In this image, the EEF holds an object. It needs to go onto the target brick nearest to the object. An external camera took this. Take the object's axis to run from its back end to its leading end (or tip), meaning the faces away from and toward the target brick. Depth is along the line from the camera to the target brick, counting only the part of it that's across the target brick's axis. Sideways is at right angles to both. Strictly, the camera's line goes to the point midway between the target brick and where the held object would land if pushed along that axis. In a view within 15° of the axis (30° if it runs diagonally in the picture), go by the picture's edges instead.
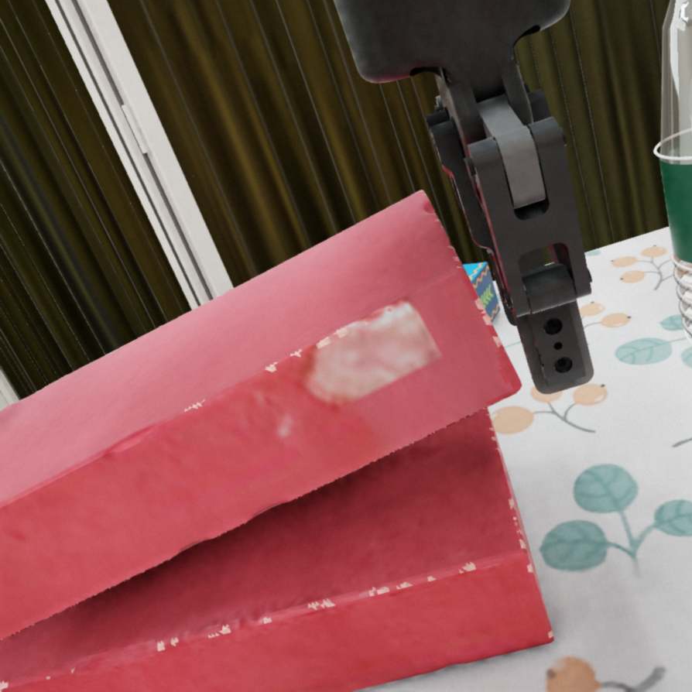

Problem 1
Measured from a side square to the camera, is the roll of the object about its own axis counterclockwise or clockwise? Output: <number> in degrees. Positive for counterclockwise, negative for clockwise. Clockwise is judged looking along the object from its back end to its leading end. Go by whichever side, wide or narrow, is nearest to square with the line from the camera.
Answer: -25.8
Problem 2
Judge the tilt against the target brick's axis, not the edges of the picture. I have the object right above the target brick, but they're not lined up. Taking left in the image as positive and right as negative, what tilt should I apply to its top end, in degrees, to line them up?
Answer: -9.0°
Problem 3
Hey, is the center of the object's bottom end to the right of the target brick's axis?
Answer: yes
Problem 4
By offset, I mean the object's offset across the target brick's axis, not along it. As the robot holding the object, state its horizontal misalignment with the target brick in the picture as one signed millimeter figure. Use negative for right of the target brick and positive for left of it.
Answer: -10.8 mm
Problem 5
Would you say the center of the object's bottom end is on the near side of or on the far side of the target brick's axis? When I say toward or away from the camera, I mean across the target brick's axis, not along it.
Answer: near side
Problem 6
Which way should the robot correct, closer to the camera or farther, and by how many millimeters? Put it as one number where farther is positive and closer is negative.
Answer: +9.6 mm
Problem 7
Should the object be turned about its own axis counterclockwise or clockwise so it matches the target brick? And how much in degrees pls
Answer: clockwise, 3.2 deg
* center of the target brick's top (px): (250, 525)
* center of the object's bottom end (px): (239, 445)
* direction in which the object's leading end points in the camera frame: [0.46, 0.82, 0.35]
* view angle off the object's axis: 65.9 deg
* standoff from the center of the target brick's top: 43.9 mm
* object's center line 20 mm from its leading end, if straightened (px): (220, 406)
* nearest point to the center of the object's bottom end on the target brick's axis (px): (211, 448)
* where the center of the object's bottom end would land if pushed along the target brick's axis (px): (277, 523)
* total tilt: 9.6 deg
